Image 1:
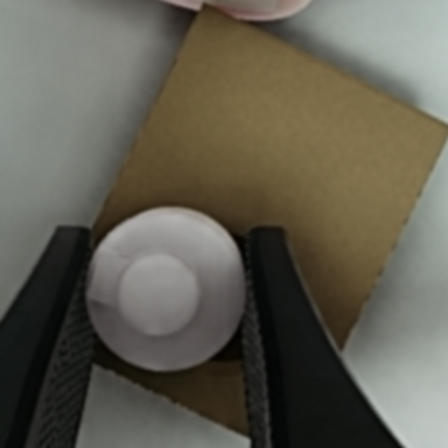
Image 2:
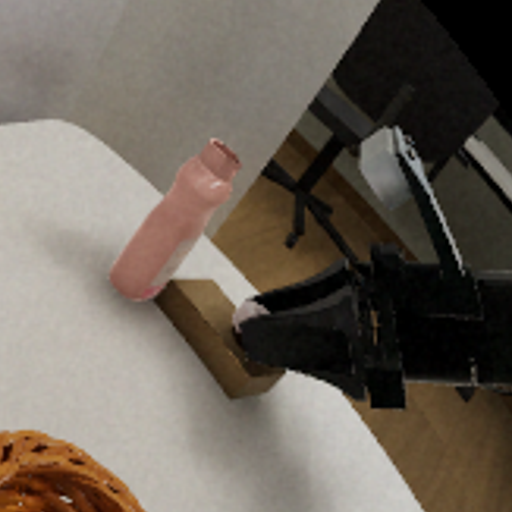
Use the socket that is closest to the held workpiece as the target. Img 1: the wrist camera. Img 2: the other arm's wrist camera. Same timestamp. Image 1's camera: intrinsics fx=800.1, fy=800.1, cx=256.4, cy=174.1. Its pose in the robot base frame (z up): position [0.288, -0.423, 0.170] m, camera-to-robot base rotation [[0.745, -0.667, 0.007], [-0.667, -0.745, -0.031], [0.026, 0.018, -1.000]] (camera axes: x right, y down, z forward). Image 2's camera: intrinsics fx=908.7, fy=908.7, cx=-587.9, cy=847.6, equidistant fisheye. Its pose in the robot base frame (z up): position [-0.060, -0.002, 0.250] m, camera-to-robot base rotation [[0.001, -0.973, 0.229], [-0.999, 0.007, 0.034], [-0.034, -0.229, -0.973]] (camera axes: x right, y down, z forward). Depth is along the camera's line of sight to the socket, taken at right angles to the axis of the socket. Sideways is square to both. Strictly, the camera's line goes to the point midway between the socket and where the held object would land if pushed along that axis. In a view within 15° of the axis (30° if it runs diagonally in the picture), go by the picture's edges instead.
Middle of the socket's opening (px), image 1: [223, 305]
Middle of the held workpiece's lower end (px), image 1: [172, 279]
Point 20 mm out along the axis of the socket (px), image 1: [221, 327]
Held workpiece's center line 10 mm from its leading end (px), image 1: [167, 287]
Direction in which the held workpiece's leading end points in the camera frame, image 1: [-0.03, 0.00, 1.00]
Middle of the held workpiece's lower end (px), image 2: [248, 333]
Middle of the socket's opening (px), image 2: [248, 345]
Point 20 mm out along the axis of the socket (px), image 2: [268, 324]
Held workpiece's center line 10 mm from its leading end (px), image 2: [258, 322]
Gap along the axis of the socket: 9.7 mm
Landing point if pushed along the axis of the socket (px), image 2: [238, 343]
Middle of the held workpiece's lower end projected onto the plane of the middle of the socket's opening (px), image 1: [176, 271]
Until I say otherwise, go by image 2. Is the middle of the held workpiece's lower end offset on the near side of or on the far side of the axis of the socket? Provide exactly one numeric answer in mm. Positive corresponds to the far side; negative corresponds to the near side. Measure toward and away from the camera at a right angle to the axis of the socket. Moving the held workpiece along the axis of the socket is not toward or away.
-9.9
